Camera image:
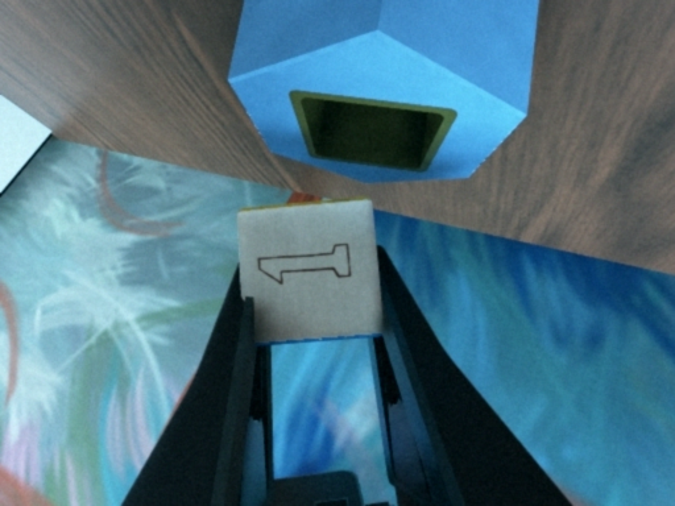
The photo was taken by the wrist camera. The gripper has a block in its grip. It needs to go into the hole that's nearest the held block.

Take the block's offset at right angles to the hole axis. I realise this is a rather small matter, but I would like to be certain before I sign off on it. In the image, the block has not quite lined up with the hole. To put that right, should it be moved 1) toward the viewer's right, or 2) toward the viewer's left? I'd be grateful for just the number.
1

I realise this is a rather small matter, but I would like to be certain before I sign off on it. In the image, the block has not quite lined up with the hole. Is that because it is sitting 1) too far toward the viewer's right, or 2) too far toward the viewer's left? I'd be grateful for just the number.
2

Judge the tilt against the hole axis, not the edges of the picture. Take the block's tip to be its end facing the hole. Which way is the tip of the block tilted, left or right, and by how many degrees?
Left, 14.0 degrees

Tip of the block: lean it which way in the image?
Right

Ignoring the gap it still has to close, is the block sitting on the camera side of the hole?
No
